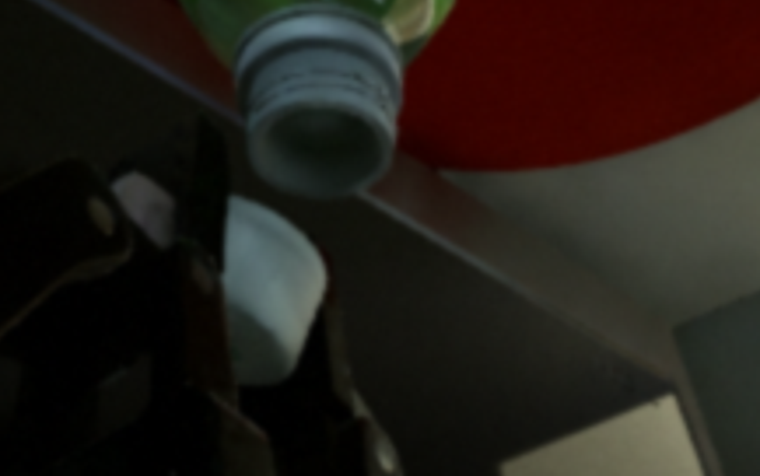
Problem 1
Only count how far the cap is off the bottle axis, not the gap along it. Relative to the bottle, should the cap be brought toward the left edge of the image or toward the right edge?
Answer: It should be brought toward the right edge.
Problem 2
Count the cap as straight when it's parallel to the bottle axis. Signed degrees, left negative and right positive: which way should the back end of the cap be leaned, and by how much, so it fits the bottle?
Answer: +19°
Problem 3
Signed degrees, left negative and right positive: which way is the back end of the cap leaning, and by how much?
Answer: -19°
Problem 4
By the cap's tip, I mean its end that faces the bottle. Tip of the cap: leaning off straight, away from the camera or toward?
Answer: Toward
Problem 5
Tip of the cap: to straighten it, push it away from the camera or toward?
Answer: Away
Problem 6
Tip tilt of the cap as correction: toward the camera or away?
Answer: As correction, the tip should be tilted 5° away from the camera.
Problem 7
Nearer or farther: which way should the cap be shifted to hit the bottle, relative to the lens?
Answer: Nearer
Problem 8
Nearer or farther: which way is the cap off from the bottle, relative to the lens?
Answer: Farther
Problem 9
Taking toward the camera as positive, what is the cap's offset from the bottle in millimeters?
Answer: -13.5 mm
